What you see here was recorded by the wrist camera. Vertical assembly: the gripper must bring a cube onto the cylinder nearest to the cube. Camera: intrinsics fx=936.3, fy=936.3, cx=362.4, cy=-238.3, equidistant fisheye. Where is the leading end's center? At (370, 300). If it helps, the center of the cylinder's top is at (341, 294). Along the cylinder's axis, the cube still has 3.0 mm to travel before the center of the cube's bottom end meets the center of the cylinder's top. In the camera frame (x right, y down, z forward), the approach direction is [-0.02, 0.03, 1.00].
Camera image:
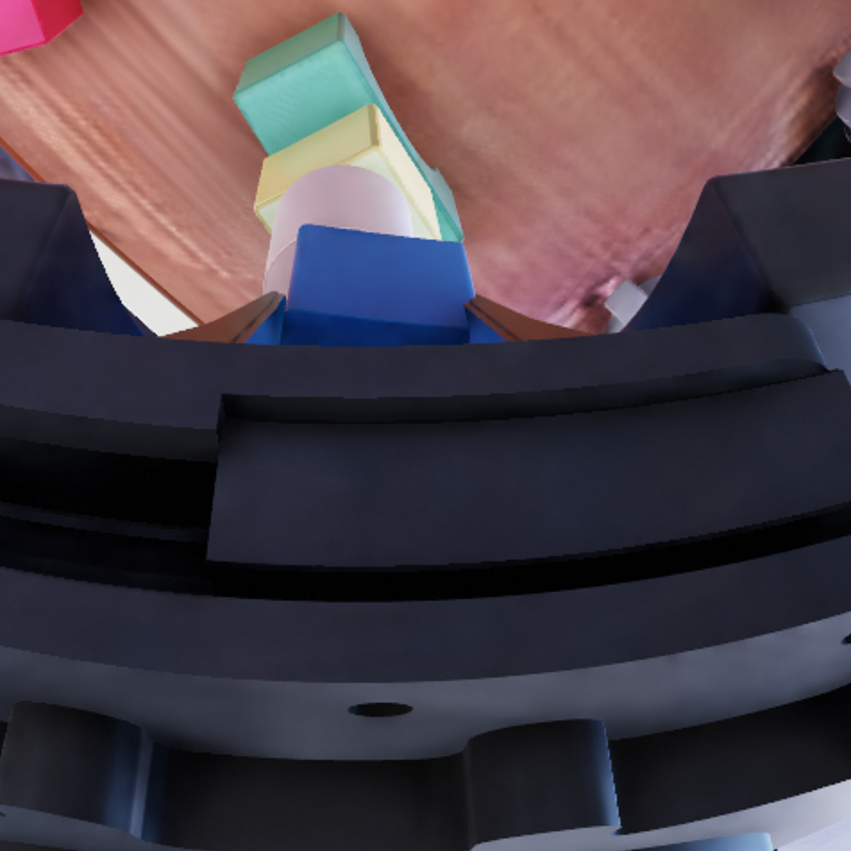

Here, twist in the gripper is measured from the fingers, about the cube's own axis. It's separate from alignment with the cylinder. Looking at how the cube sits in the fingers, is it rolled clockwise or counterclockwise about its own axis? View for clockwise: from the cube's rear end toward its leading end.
clockwise
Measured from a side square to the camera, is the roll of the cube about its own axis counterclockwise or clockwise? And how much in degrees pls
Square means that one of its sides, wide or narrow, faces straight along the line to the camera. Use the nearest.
10° clockwise
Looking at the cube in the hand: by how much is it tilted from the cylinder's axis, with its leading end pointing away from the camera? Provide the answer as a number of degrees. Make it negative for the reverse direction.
-1
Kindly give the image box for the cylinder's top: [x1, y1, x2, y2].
[262, 227, 421, 356]
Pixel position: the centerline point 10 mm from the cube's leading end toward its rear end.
(371, 330)
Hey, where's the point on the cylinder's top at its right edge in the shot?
(421, 292)
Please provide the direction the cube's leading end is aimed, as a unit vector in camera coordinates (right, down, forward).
[-0.01, 0.02, 1.00]
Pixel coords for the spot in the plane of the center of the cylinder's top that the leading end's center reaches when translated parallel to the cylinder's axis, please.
(369, 292)
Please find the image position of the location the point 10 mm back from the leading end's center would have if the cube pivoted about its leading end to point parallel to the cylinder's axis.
(371, 330)
